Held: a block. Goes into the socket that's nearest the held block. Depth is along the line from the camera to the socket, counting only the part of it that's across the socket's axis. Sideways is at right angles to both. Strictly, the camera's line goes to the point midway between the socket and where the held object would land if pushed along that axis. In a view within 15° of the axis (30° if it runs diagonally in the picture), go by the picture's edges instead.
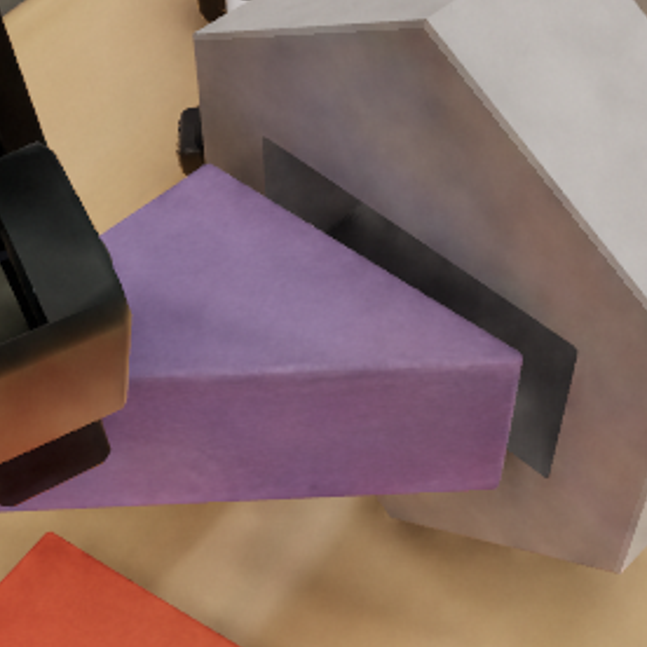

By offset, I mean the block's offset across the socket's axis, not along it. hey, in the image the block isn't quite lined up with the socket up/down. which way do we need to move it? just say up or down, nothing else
down
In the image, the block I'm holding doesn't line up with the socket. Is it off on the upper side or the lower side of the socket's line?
upper
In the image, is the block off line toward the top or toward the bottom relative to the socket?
Toward the top
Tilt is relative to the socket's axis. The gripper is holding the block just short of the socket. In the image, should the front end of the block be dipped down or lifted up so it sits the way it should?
down
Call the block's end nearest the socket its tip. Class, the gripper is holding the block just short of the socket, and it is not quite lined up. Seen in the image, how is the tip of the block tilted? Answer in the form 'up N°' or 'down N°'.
up 2°
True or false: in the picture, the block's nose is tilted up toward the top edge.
True
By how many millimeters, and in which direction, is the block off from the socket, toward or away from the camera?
5 mm away from the camera
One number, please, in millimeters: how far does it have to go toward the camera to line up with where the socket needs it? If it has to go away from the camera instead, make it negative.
+5 mm
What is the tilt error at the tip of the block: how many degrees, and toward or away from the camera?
3° away from the camera
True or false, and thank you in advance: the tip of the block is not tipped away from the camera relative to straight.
False
